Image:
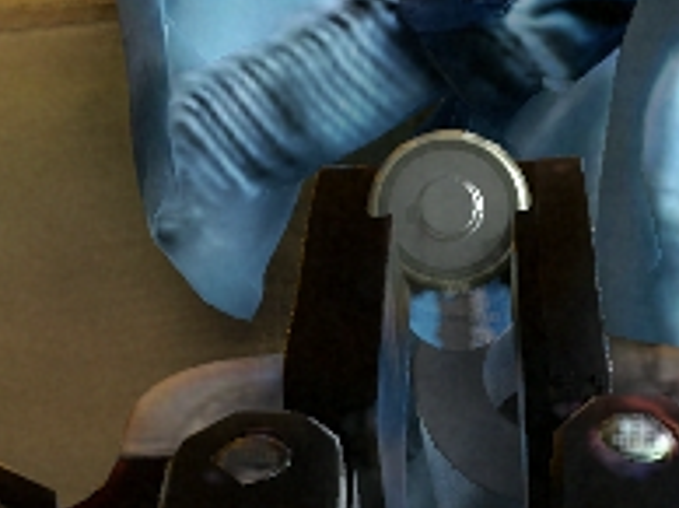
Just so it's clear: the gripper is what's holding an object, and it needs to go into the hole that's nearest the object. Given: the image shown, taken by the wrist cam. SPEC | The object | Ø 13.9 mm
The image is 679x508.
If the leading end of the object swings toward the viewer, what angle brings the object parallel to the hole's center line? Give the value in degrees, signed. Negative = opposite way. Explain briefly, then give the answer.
If it were straight, the object would be seen about 21° from end-on
It's seen about 8° from end-on
Its tail end leans 21 - 8 = 13° toward the viewer, so its leading end points away from the viewer
Answer: 13
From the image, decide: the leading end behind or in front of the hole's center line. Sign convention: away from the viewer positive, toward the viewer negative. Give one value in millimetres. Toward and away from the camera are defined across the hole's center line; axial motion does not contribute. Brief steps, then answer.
Leading end at (458, 288), hole at (546, 372)
Gap along the axis ≈ 33.0 mm
Pushed straight in, it lands at (468, 382)
Its miss has a component of 8.4 px toward the viewer
Scale that way ≈ 7.56 px/mm
Offset = 8.4 / 7.56 = 1.1 mm
Answer: -1.1
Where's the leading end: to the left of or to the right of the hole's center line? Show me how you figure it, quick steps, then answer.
Leading end at (458, 288), hole at (546, 372)
Gap along the axis ≈ 33.0 mm
Pushed straight in, it lands at (468, 382)
Its miss has a component of 78.4 px to the left
Scale that way ≈ 7.85 px/mm
Offset = 78.4 / 7.85 = 10.0 mm
Answer: Left
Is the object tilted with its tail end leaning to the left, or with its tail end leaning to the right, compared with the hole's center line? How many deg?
Right, 1°
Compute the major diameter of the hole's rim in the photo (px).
126 px
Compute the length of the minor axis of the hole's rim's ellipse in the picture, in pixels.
119 px
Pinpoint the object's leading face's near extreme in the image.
(460, 351)
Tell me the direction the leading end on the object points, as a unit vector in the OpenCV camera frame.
[0.06, 0.26, 0.96]
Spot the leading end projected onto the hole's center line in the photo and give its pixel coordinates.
(548, 275)
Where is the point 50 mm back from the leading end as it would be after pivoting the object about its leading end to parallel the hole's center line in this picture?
(436, 74)
